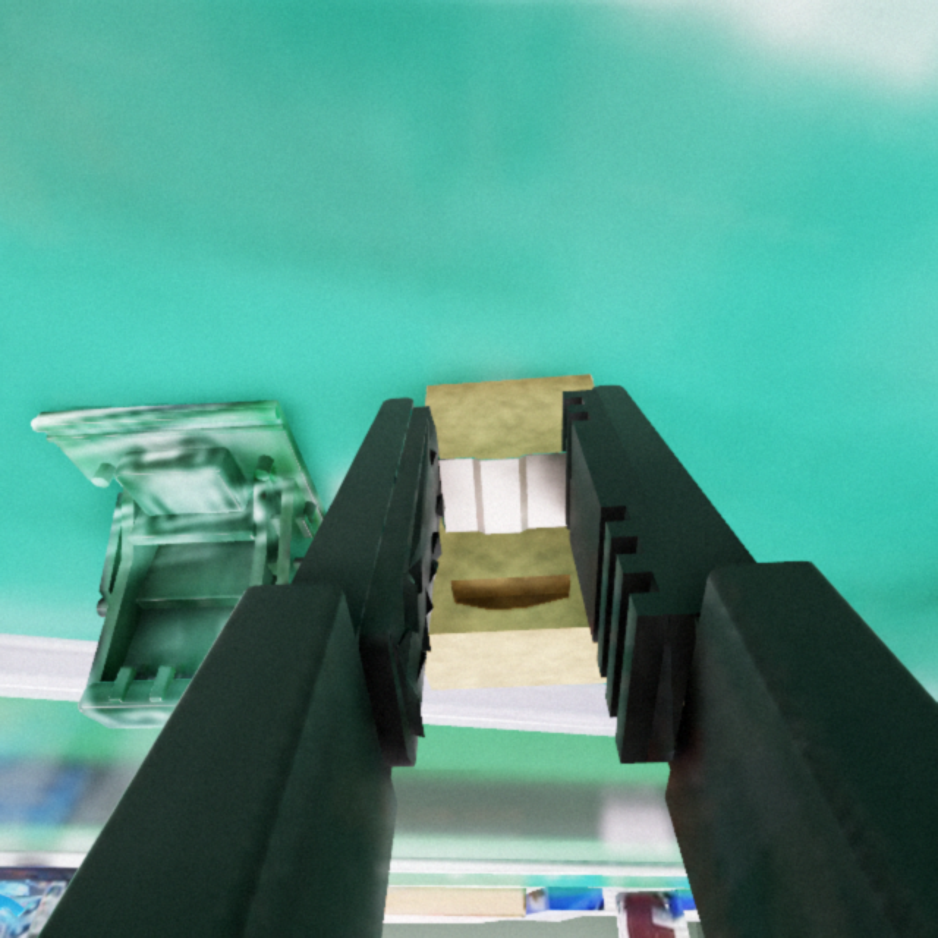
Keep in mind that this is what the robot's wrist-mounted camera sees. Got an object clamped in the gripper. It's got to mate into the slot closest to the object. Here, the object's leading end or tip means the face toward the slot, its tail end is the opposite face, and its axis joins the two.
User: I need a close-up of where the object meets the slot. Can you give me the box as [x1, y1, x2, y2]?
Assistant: [440, 440, 680, 680]
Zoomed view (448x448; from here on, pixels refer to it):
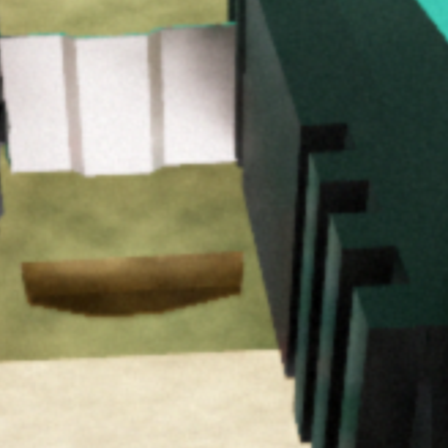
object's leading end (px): (128,162)
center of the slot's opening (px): (133,285)
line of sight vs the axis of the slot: 28°
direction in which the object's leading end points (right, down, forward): [0.07, 0.91, 0.41]
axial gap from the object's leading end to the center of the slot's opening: 20.9 mm
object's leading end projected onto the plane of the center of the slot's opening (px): (135,303)
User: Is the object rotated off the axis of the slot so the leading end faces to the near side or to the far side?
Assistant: near side
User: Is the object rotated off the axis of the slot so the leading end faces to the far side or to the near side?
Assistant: near side
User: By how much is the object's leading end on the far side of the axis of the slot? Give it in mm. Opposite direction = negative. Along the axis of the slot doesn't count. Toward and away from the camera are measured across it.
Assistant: -1.7
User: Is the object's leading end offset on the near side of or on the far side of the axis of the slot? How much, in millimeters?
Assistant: near side, 1.7 mm
